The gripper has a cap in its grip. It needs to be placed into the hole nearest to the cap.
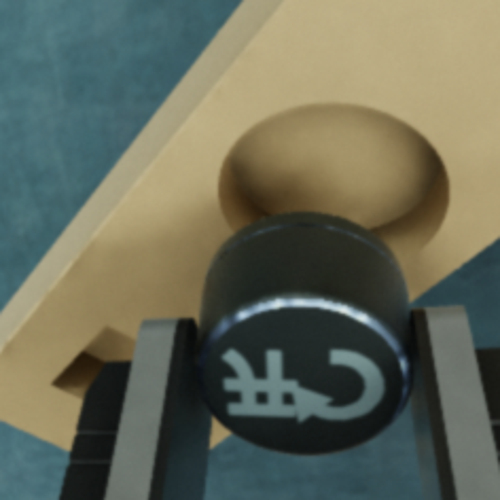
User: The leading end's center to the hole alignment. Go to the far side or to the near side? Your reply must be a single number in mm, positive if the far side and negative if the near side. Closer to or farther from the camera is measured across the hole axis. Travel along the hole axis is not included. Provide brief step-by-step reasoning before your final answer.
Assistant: Leading end at (304, 295), hole at (331, 198)
Gap along the axis ≈ 14.2 mm
Pushed straight in, it lands at (309, 231)
Its miss has a component of 34.5 px to the far side
Scale that way ≈ 4.6 px/mm
Offset = 34.5 / 4.6 = 7.5 mm
Answer: -7.5
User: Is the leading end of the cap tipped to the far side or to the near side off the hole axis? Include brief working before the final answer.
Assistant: If it were straight, the cap would be seen about 48° from end-on
It's seen about 38° from end-on
Its rear end leans 48 - 38 = 10° to the near side, so its leading end points to the far side
Answer: Far side
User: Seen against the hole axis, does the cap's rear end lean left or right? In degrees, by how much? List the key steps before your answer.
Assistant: Leading end at (304, 295)
10 mm back along its center line: (303, 339)
If it were straight, that would be at (300, 347)
The difference has a component of 2.8 px right
At about 7.09 px/mm, that's 2.8 / 7.09 = 0.4 mm
Its rear end leans asin(0.4 / 10) = 2° that way, so its leading end points left
Answer: 2° right
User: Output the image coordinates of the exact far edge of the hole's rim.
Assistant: (325, 277)
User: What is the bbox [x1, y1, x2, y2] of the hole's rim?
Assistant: [218, 103, 449, 277]
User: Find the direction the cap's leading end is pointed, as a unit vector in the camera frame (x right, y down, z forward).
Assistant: [0.08, -0.51, 0.86]
